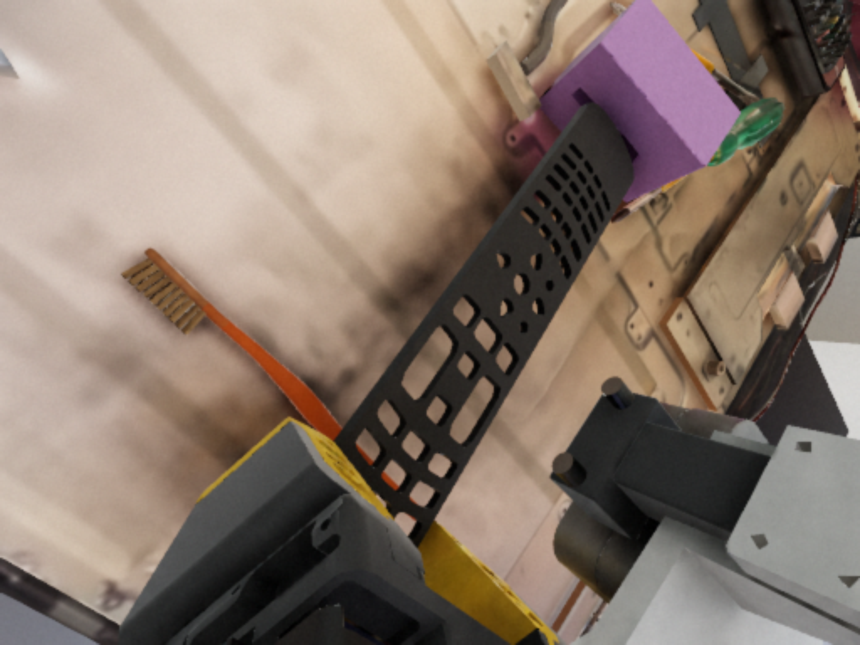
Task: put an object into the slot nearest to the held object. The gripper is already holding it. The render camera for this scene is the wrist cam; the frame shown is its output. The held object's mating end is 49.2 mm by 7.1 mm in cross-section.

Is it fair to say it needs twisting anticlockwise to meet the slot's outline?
Yes
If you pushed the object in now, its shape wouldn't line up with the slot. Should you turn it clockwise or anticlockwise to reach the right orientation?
Turn it anticlockwise.
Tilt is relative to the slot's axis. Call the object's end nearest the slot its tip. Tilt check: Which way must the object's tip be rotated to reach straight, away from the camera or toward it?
The tip must be rotated 7° toward the camera.
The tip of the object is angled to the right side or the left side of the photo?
It is angled to the left side.
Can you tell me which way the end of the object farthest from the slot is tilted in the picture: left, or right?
Right
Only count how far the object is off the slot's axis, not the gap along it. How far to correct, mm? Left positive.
6 mm
